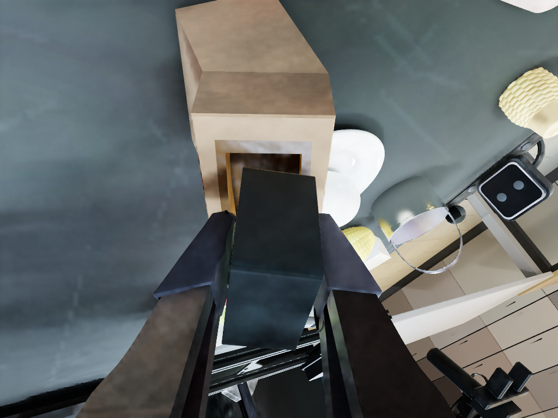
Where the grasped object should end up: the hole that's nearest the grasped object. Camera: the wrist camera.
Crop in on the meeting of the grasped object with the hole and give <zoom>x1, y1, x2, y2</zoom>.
<zoom>120, 90, 410, 380</zoom>
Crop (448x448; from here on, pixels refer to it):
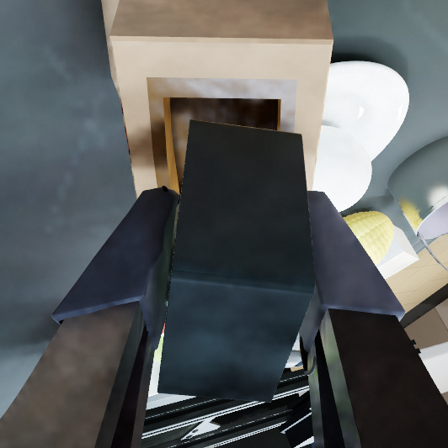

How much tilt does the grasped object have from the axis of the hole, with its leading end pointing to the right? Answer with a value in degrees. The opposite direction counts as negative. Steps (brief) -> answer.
Leading end at [232, 191]
30 mm back along its center line: [228, 314]
If it were straight, that would be at [229, 318]
The difference has a component of 1.3 px to the left
At about 5.82 px/mm, that's 1.3 / 5.82 = 0.2 mm
Its tail end leans asin(0.2 / 30) = 0° that way
So: 0

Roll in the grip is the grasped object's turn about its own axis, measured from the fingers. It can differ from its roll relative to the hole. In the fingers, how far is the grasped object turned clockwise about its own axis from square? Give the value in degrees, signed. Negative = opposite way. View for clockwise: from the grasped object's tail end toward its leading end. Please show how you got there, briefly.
Across its leading end, its midline runs from [181, 185] to [282, 197]
Square in the fingers, that would run from [181, 190] to [283, 193]
So it's rolled about 7° clockwise
So: 7

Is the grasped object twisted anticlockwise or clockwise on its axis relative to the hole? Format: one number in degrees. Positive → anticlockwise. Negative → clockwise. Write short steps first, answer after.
Across its leading end, its midline runs from [181, 185] to [282, 197]
Matched to the hole, that would run from [181, 190] to [283, 192]
So it's rolled about 8° clockwise
So: -8

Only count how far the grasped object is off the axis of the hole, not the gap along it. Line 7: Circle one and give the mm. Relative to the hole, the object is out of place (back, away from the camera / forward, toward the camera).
Back, away from the camera, 1.6 mm
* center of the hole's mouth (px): [223, 169]
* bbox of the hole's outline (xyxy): [160, 97, 283, 227]
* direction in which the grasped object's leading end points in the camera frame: [0.01, -0.69, 0.73]
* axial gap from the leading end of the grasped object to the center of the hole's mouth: 4.9 mm
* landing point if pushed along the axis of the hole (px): [232, 175]
